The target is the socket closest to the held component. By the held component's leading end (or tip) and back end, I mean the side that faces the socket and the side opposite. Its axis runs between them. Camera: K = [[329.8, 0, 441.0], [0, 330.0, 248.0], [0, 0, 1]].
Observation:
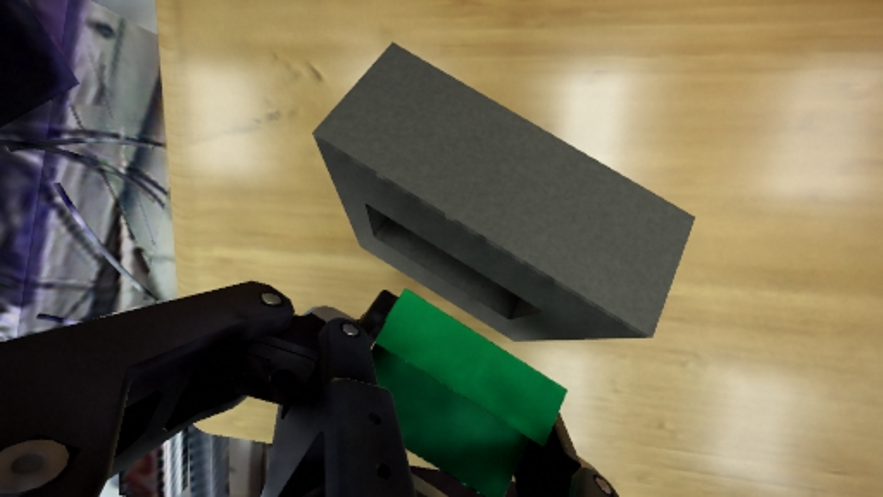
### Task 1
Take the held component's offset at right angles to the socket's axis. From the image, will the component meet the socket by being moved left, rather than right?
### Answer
Yes
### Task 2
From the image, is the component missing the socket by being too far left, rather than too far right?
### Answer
No
